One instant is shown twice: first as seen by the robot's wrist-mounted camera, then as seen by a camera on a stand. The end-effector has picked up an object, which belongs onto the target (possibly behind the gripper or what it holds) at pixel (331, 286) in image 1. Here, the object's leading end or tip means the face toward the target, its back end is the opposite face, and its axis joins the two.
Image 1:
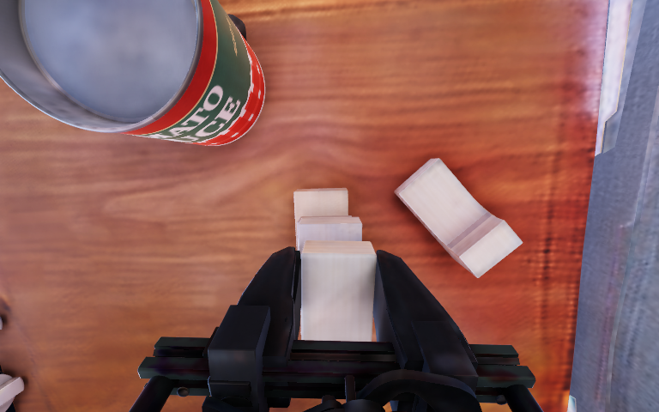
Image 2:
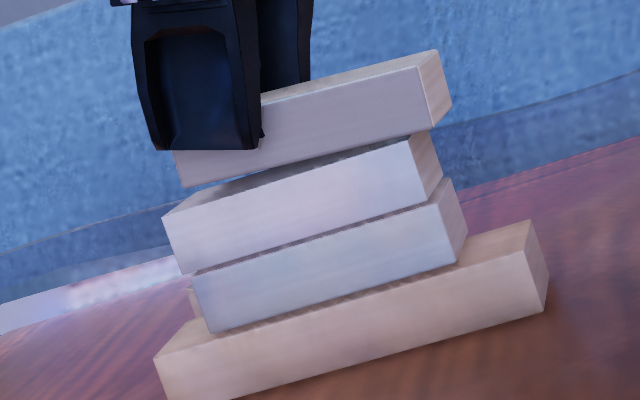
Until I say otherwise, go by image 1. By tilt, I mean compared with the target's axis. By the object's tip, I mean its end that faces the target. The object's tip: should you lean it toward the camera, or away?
away

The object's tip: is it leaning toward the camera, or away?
toward

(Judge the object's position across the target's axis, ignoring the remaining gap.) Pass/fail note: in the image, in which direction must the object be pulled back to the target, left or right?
Left

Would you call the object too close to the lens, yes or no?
No

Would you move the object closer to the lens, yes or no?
Yes

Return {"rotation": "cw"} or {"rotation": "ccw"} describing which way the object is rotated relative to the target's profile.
{"rotation": "cw"}
